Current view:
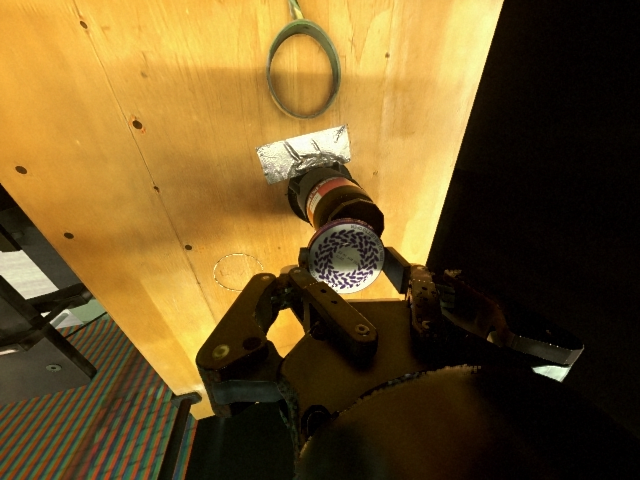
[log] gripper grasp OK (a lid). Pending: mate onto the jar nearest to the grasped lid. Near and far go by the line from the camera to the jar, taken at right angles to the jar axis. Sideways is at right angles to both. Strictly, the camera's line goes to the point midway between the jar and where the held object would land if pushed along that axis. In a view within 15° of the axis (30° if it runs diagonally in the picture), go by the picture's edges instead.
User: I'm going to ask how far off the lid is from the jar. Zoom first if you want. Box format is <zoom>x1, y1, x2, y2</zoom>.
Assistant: <zoom>280, 150, 430, 300</zoom>
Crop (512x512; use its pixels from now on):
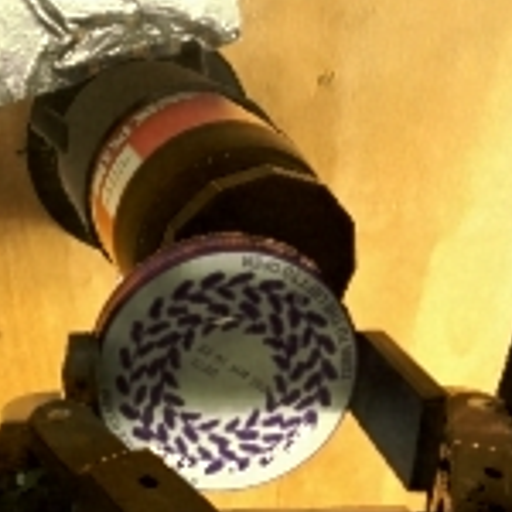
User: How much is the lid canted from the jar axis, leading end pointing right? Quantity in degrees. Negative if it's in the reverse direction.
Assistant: +2
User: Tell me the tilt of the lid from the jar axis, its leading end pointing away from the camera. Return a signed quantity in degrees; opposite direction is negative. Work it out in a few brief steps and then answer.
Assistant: Leading end at (220, 362)
10 mm back along its center line: (228, 379)
If it were straight, that would be at (234, 385)
The difference has a component of 7.4 px towards the camera
At about 3.19 px/mm, that's 7.4 / 3.19 = 2.3 mm
Its rear end leans asin(2.3 / 10) = 13° that way, so its leading end points away from the camera
So: +13
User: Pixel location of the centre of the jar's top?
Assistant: (261, 276)
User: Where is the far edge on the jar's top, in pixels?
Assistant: (307, 341)
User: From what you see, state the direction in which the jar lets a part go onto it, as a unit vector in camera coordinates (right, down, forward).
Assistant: [-0.24, -0.48, 0.85]
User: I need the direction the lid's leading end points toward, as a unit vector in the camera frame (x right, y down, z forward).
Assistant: [-0.07, -0.33, 0.94]
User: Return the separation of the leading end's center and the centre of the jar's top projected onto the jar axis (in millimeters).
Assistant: 25.6
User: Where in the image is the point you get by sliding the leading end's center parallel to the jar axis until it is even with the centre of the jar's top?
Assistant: (189, 313)
